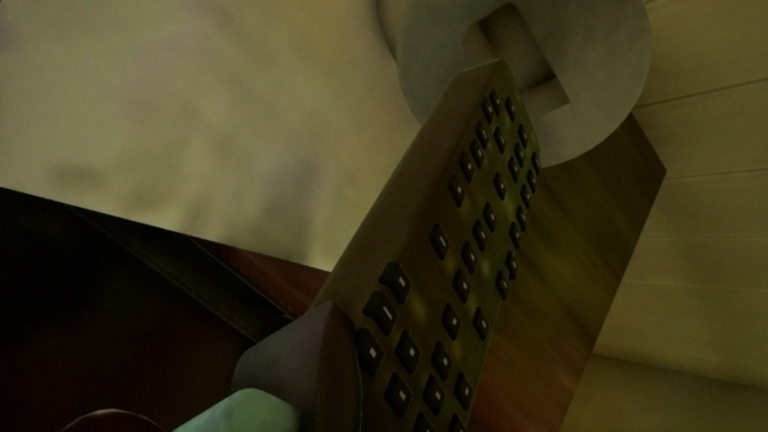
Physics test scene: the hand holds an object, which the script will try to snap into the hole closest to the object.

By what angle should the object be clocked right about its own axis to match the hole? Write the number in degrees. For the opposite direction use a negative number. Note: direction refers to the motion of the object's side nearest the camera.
-9.4

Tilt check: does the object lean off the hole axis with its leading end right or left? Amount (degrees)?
5.0° right

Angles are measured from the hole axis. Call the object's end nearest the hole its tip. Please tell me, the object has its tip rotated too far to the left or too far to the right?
Too far to the right.
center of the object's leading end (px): (501, 110)
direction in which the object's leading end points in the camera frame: [0.37, -0.63, 0.68]
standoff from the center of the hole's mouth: 23.3 mm

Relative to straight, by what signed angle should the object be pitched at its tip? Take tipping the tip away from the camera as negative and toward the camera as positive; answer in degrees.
-2.4°

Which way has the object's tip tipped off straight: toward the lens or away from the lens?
Toward the lens, by 2.4°.
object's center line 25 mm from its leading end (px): (484, 150)
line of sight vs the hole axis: 23.8°
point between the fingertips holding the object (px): (373, 406)
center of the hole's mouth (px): (513, 68)

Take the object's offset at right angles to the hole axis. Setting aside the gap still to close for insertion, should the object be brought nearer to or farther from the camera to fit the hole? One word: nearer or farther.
nearer

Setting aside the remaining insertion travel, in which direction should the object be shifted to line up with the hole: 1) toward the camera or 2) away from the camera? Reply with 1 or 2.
1
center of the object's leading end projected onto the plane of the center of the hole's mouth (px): (508, 81)

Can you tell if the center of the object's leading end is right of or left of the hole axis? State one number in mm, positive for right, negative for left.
-0.8
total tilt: 5.5°
